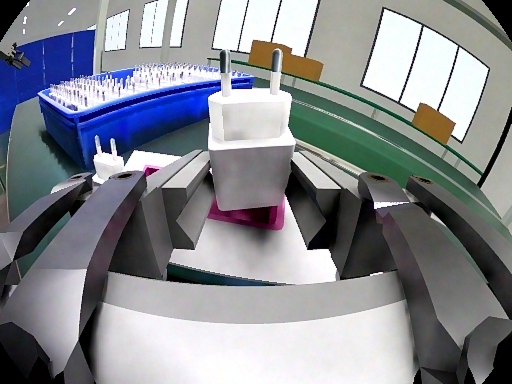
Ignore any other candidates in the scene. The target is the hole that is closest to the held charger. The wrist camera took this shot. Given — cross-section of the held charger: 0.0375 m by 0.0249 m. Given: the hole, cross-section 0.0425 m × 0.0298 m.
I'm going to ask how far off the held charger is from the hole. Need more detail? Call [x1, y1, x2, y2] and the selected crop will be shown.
[80, 20, 330, 270]
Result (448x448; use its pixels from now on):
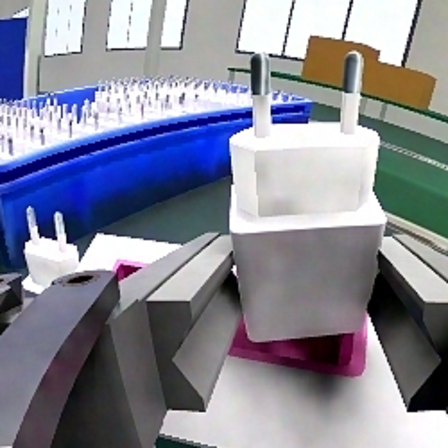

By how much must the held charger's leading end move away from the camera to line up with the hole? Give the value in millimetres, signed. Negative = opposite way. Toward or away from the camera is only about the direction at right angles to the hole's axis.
-1

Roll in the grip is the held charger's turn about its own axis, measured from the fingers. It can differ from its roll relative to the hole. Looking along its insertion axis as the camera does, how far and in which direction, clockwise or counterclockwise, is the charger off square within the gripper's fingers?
It's 8° counterclockwise off square in the fingers.

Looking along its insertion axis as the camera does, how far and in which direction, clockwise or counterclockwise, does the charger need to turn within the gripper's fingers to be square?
It needs to turn 8° clockwise in the fingers.

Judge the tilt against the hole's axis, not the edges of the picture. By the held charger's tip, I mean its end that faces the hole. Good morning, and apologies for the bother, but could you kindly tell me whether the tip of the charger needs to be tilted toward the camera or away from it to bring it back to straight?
Away

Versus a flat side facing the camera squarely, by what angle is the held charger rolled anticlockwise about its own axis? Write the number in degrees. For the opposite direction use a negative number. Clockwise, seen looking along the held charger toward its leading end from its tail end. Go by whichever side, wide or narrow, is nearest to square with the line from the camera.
8

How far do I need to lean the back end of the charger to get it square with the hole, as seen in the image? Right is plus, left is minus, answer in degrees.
5°

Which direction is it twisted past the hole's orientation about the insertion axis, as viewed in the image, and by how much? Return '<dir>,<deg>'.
counterclockwise,16
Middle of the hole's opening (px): (294, 318)
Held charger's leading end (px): (303, 308)
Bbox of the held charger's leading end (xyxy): [246, 277, 366, 344]
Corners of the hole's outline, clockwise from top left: (244, 274), (357, 294), (350, 367), (223, 345)
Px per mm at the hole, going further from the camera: 2.5
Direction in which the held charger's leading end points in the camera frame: [-0.03, 0.65, 0.76]
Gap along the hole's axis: 6 mm
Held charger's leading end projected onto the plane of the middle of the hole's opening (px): (301, 318)
